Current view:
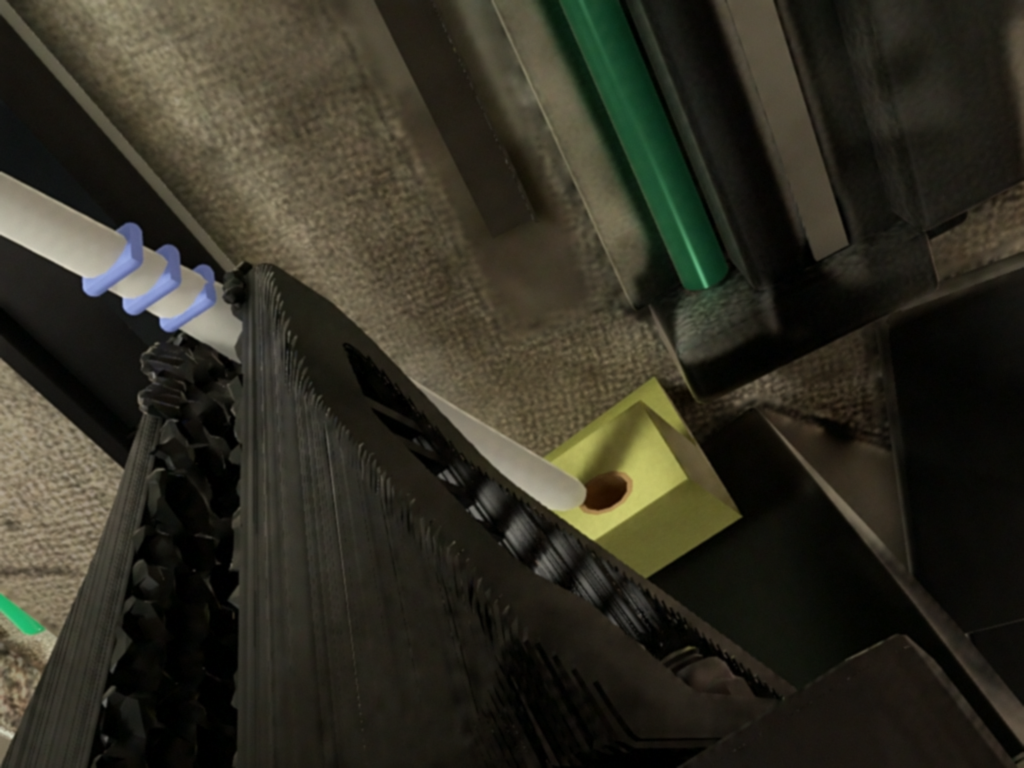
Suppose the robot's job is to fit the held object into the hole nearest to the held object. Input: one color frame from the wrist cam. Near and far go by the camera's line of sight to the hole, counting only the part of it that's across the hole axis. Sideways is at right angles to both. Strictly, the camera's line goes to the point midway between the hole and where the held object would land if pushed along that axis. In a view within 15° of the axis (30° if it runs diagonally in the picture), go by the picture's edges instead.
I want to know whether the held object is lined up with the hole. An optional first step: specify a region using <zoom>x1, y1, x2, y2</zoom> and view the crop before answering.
<zoom>470, 430, 650, 610</zoom>
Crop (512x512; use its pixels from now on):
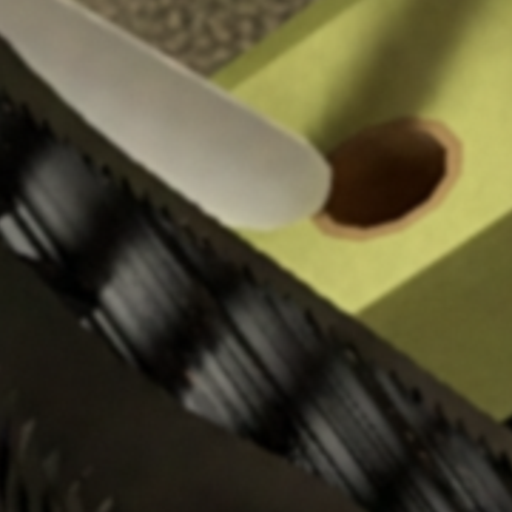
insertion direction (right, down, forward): [0.47, 0.31, 0.82]
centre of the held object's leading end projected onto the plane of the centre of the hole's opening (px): (316, 209)
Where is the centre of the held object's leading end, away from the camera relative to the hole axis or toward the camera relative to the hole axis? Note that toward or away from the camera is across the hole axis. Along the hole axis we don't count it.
away
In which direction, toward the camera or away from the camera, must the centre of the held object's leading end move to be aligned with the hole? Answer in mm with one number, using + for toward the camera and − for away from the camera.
3.9
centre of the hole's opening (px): (383, 178)
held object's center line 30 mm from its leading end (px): (113, 106)
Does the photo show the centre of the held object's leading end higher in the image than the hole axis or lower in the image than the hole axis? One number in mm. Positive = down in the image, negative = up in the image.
4.4
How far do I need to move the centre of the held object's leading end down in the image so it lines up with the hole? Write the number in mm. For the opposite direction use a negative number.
-4.4
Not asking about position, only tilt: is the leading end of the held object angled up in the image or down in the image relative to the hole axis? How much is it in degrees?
down, 1 deg
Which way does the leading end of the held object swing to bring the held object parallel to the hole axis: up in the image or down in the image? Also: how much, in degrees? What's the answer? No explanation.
up, 1 deg
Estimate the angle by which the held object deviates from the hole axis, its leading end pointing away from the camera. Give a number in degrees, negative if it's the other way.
-1
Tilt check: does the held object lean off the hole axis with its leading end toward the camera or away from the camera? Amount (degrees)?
toward, 1 deg
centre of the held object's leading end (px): (303, 203)
